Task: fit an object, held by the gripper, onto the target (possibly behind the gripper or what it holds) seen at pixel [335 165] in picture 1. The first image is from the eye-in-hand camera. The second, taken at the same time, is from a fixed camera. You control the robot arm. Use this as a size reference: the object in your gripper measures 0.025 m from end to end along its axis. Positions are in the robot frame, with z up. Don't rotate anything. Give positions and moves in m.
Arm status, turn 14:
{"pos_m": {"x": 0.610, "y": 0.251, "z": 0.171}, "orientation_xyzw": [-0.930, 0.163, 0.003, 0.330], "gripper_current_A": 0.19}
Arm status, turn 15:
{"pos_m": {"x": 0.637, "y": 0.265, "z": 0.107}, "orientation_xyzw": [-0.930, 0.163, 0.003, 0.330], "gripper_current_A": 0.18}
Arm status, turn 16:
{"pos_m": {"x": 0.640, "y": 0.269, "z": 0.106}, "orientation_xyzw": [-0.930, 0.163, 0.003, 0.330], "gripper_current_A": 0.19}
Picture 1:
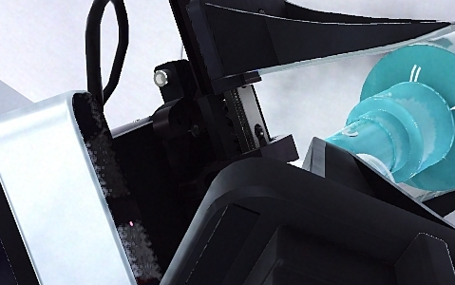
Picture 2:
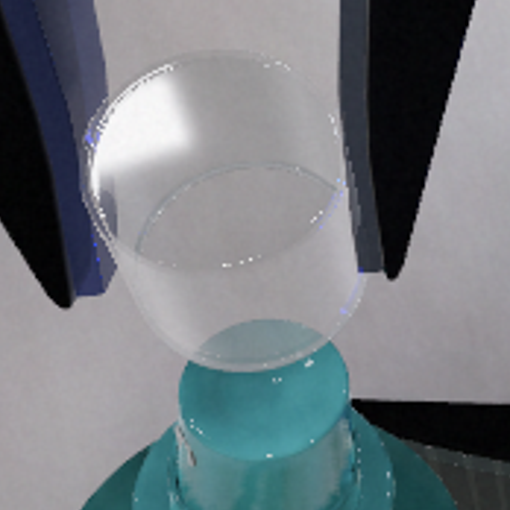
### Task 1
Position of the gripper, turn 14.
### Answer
{"x": 0.610, "y": 0.251, "z": 0.171}
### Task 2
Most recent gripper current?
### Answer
0.19 A
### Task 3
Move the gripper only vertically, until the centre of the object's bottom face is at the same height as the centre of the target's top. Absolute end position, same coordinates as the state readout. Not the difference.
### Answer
{"x": 0.640, "y": 0.269, "z": 0.103}
